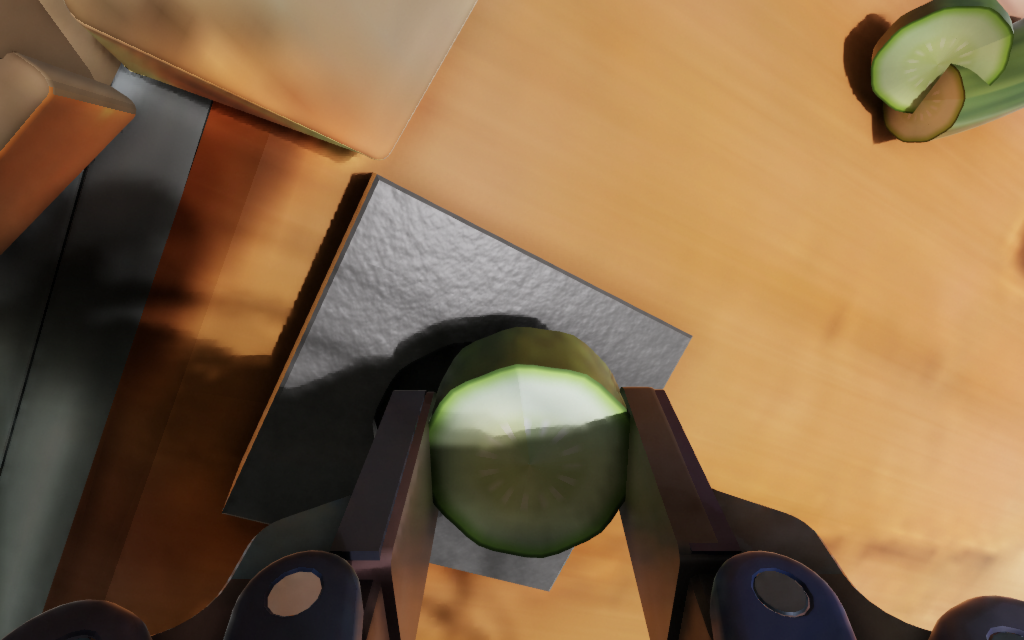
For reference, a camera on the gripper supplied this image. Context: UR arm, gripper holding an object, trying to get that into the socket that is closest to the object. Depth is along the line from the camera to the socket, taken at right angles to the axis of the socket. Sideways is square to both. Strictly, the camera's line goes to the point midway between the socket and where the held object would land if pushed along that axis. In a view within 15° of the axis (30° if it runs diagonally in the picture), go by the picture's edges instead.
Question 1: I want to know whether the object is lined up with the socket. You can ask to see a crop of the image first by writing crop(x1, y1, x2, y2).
crop(210, 100, 700, 590)
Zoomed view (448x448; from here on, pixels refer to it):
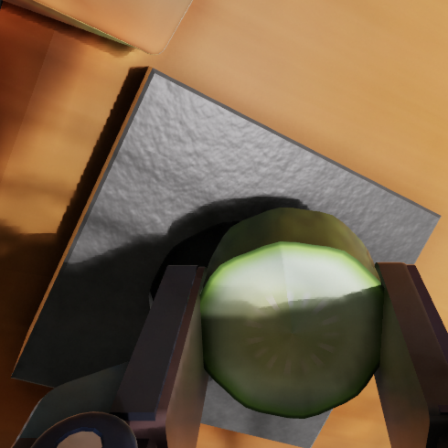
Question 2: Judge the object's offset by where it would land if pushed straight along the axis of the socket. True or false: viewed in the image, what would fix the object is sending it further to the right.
False
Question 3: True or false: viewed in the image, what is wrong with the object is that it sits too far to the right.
True
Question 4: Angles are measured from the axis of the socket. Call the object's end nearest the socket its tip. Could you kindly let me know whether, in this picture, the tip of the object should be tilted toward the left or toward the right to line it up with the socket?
The tip should be tilted toward the left.
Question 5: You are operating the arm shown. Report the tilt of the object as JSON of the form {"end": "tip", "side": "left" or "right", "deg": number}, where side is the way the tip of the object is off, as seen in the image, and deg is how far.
{"end": "tip", "side": "right", "deg": 14.6}
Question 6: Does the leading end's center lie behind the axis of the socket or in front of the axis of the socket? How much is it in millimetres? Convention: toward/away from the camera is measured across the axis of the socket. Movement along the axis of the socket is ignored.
In front, 3.1 mm
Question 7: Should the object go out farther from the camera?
Yes
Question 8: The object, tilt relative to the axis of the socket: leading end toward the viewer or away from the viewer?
Away
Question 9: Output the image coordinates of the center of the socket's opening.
(236, 299)
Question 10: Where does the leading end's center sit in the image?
(290, 284)
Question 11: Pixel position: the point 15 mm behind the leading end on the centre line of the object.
(292, 320)
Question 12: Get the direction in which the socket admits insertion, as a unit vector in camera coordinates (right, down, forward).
[-0.27, -0.27, 0.92]
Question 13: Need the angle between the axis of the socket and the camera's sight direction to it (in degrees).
29.5 deg
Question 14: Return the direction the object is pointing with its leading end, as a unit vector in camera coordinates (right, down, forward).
[0.01, -0.28, 0.96]
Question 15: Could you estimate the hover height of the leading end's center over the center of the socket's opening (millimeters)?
11.8 mm
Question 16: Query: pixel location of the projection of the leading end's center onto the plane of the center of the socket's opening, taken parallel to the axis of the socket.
(275, 263)
